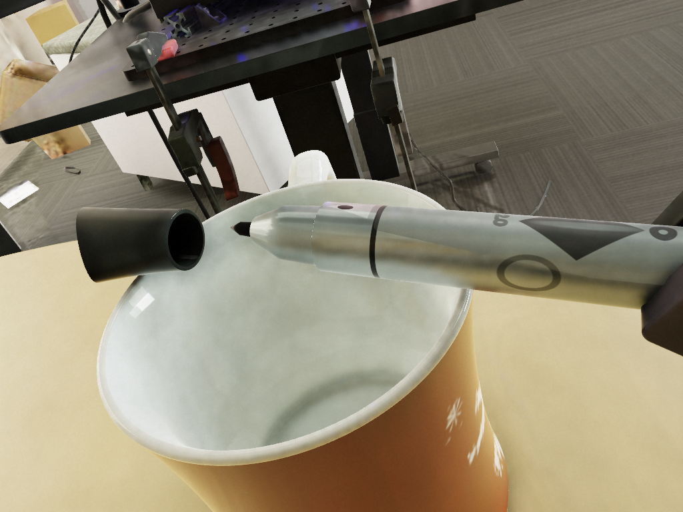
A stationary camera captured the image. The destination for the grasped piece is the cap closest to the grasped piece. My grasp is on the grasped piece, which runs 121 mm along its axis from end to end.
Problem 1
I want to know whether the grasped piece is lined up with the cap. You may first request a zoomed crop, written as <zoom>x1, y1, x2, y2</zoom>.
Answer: <zoom>20, 70, 370, 420</zoom>
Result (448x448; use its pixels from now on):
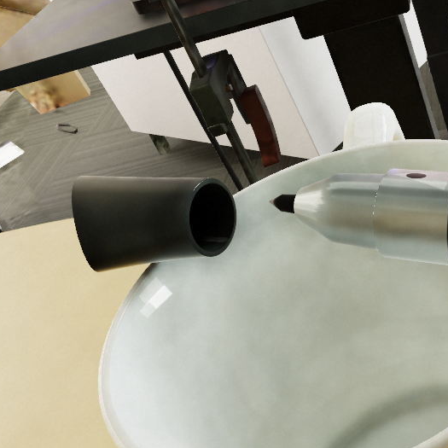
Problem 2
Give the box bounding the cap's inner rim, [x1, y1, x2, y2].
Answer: [188, 183, 234, 251]
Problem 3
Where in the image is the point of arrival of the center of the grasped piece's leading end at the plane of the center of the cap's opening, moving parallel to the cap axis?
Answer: [181, 200]
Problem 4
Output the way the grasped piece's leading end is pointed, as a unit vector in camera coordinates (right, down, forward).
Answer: [-0.93, -0.10, 0.35]
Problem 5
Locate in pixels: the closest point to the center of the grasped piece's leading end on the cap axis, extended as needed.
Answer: [296, 219]
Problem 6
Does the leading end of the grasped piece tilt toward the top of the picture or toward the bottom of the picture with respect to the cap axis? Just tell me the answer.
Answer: up
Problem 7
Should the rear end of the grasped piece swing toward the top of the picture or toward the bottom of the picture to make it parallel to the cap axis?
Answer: up
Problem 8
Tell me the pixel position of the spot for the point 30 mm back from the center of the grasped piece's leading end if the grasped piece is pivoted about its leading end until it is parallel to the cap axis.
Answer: [420, 203]
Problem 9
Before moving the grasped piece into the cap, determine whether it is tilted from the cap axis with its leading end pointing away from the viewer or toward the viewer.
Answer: toward
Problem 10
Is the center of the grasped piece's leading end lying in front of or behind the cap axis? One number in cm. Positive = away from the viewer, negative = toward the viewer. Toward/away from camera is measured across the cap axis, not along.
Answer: -0.90
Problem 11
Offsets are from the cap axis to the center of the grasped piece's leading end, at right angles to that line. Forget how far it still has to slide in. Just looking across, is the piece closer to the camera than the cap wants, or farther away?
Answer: closer
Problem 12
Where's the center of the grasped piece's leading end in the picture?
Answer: [268, 201]
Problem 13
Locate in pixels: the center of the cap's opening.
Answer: [212, 217]
